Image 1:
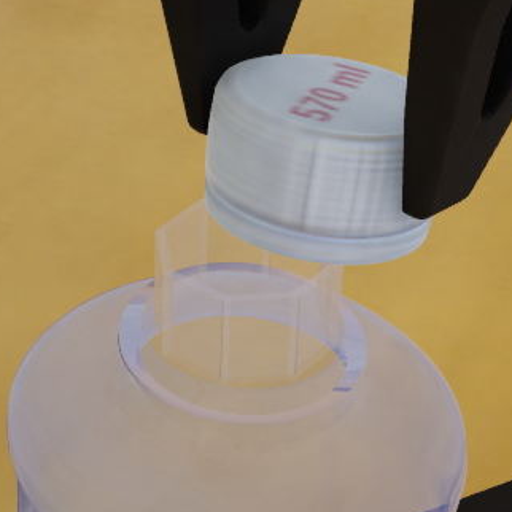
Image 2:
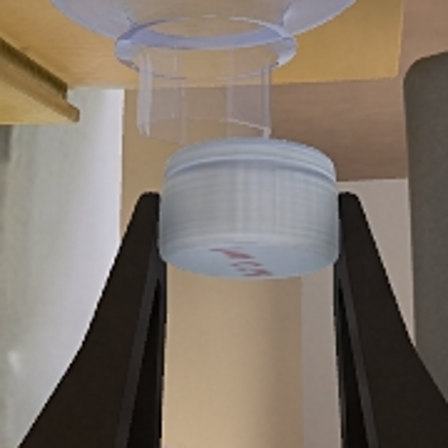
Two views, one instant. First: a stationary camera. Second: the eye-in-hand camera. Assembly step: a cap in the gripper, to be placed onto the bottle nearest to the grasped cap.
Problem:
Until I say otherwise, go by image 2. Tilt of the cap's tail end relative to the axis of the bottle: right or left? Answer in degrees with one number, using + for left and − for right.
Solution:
1

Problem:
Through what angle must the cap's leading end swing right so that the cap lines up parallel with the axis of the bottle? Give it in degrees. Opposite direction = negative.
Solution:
-1

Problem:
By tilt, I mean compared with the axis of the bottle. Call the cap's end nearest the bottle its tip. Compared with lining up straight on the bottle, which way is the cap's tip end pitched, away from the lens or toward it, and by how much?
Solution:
Away from the lens, 11°

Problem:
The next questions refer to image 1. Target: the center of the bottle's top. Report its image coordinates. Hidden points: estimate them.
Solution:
(248, 245)

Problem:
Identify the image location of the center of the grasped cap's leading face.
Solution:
(316, 214)

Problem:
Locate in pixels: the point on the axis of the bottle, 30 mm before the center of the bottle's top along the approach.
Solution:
(256, 64)

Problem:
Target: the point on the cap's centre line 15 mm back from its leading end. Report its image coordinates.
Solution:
(332, 117)

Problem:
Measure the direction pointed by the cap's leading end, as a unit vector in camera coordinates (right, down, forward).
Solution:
[-0.17, 0.89, 0.42]

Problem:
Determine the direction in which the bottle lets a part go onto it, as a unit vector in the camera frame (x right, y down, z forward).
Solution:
[-0.08, 0.81, 0.58]

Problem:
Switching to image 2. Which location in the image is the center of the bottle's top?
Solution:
(204, 133)

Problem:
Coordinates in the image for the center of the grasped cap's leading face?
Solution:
(249, 168)

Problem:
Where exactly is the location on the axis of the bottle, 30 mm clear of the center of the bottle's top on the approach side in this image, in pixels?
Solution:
(202, 286)

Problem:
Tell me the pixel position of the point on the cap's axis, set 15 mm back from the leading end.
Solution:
(249, 244)

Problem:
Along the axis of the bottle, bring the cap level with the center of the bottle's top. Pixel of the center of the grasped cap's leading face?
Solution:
(250, 130)

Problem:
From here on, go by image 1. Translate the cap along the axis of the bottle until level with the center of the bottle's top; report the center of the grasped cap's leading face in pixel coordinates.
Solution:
(313, 257)
